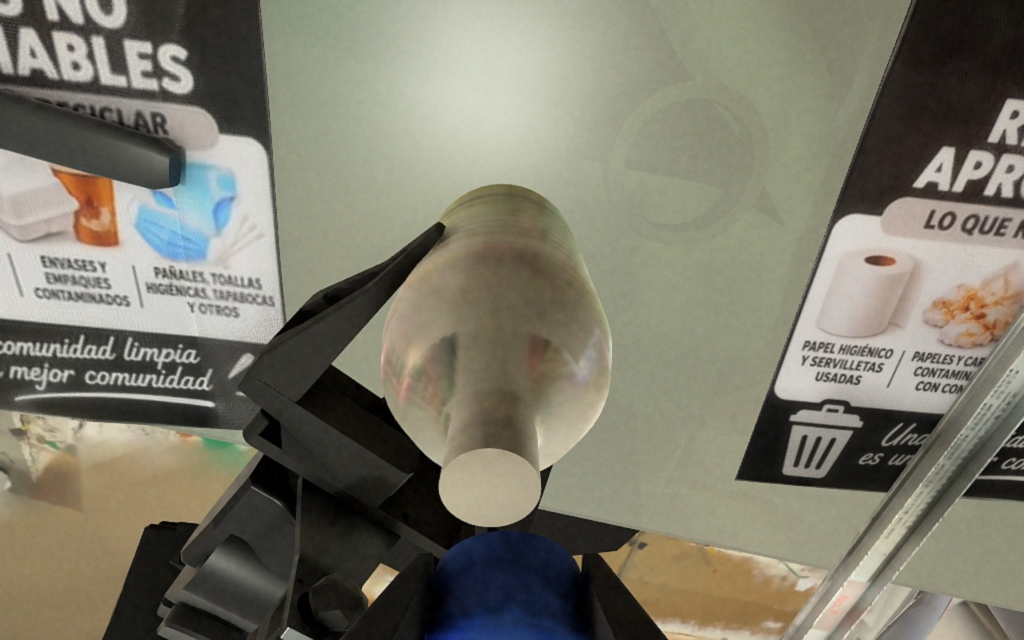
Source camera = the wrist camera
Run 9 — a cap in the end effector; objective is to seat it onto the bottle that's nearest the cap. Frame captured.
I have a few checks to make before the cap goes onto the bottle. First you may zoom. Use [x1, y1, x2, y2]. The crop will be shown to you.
[360, 340, 660, 640]
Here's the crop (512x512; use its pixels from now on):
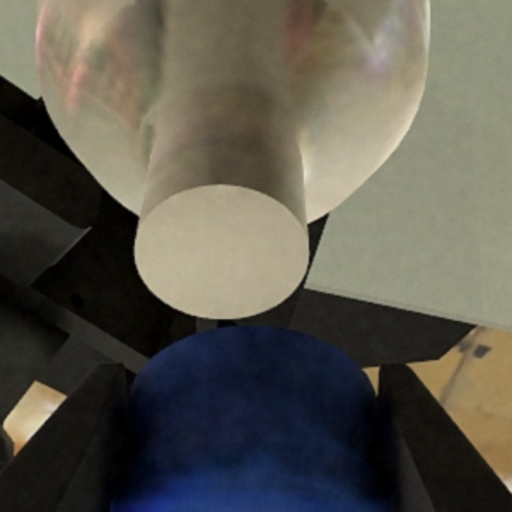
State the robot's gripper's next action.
Shift the cap 4.5 mm left. Then slide it straight on.
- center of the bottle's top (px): (221, 255)
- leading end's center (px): (252, 413)
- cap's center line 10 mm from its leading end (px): (251, 501)
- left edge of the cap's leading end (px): (126, 410)
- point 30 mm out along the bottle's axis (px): (210, 457)
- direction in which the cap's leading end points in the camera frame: [0.00, -0.45, 0.89]
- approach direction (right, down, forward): [0.00, -0.42, 0.91]
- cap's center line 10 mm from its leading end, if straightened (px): (251, 499)
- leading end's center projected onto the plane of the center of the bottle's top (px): (254, 256)
